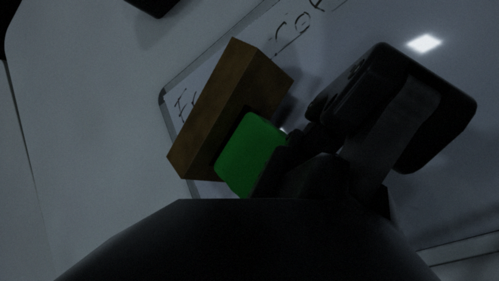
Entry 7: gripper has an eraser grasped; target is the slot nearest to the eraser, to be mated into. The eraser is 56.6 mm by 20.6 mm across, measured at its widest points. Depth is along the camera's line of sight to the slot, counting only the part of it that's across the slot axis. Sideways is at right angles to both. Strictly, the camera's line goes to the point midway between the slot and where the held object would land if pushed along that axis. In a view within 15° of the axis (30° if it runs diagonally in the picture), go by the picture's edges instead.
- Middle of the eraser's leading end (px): (236, 141)
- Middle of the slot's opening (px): (235, 138)
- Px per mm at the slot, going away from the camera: 0.8
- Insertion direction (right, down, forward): [-0.60, -0.52, 0.60]
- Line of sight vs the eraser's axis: 54°
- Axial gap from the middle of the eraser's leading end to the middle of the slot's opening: 3.2 mm
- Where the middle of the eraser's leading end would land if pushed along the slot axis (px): (234, 139)
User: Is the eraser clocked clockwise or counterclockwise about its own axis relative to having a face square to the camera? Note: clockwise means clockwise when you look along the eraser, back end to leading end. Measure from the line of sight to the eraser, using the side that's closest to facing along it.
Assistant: Counterclockwise
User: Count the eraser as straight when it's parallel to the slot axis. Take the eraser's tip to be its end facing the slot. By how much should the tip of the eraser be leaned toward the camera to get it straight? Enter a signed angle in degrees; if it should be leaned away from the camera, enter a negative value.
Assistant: -4°
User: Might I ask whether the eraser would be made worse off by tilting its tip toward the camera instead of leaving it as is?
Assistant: Yes
